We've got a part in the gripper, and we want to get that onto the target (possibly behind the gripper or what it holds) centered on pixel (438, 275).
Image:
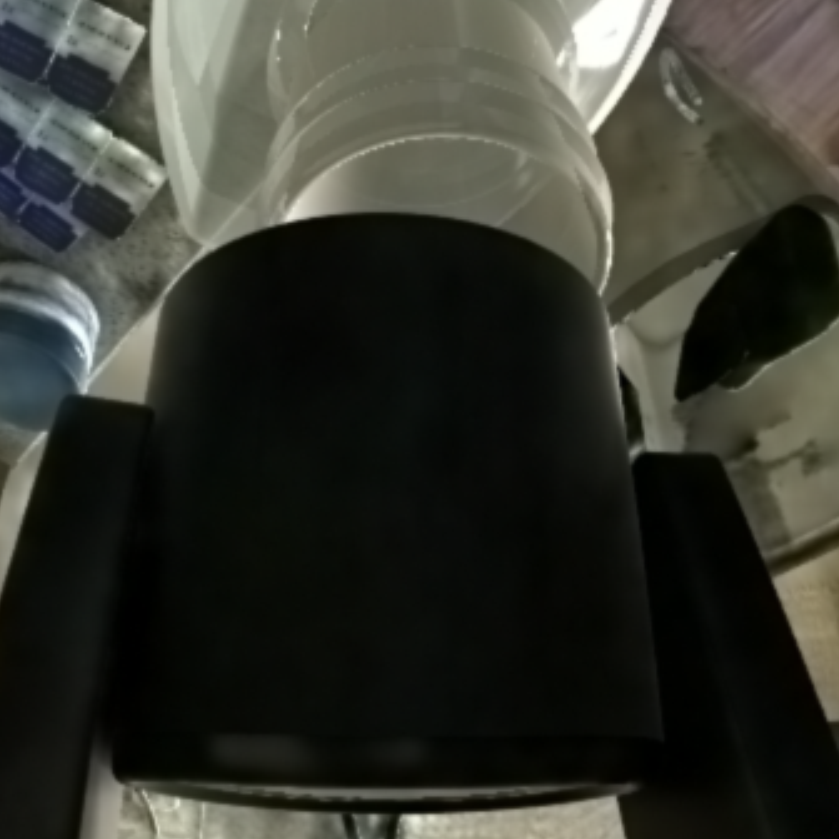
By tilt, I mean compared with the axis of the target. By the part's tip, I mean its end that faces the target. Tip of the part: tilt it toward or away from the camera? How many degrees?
Away, 12.4°
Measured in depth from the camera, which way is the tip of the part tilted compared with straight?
Toward the camera
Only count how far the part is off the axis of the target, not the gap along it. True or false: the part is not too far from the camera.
False
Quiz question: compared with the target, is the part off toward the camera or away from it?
Away from it
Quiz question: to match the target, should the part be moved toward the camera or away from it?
Toward it
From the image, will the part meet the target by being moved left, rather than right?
No
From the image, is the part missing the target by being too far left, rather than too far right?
Yes
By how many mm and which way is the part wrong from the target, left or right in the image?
5.6 mm left
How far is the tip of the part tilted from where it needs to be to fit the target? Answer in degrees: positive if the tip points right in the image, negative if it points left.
+2.1°
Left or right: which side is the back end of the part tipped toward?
Left
